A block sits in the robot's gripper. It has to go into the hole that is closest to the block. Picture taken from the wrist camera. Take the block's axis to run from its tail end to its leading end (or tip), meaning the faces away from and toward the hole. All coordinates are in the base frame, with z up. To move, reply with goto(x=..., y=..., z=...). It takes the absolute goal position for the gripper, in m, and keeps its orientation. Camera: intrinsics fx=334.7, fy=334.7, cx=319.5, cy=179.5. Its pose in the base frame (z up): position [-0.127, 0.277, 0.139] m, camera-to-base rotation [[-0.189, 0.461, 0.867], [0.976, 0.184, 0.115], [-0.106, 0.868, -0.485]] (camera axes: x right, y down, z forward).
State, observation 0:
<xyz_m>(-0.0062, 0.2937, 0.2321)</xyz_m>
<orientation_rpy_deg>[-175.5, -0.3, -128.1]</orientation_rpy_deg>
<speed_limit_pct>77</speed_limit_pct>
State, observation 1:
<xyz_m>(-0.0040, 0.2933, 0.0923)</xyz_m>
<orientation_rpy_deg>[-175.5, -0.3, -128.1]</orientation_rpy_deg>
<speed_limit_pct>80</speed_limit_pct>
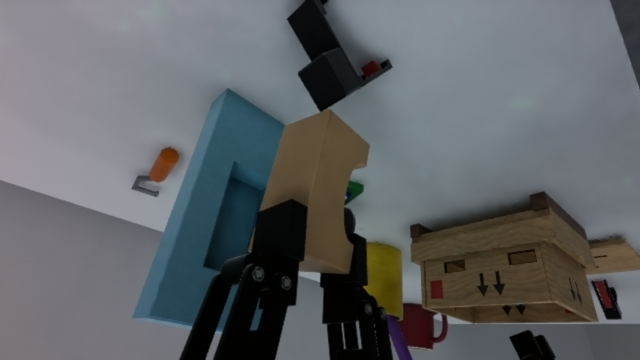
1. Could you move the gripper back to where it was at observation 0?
goto(x=-0.0062, y=0.2937, z=0.2321)
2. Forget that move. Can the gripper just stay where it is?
goto(x=-0.0040, y=0.2933, z=0.0923)
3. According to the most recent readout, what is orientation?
[-175.5, -0.3, -128.1]
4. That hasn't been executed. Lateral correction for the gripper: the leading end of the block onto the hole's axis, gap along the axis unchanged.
goto(x=-0.0029, y=0.2950, z=0.0924)
